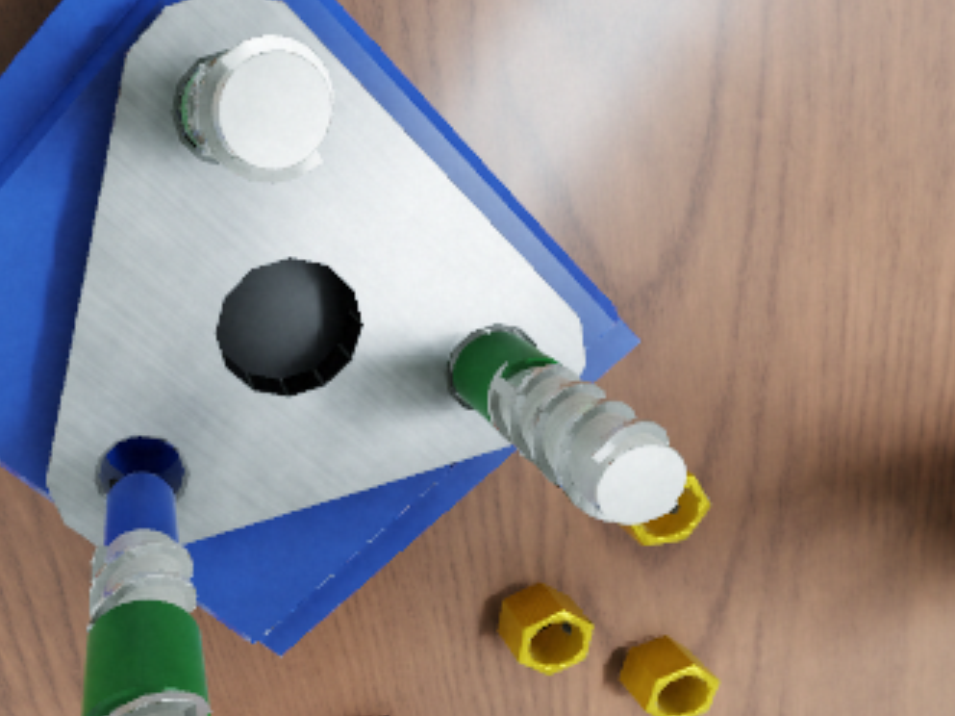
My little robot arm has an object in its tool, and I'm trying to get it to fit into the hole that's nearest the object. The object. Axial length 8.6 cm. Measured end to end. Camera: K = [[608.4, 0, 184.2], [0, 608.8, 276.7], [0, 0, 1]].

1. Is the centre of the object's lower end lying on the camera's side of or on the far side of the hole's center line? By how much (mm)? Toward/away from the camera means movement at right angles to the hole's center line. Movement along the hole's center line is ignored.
1.0 mm to the camera's side

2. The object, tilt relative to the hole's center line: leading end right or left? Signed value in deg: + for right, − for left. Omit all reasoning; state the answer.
-2

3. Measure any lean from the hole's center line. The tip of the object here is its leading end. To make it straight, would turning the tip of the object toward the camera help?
No

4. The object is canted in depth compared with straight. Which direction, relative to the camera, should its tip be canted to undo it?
Away from the camera

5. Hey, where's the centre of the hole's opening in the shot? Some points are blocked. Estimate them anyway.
[141, 476]

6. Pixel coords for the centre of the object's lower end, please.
[140, 494]

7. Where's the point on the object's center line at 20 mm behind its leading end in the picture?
[142, 559]

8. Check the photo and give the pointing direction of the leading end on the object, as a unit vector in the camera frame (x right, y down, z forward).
[-0.08, -0.33, 0.94]

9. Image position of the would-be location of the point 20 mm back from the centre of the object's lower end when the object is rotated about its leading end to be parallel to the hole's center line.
[139, 554]

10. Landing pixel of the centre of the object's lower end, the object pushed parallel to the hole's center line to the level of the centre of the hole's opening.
[140, 473]
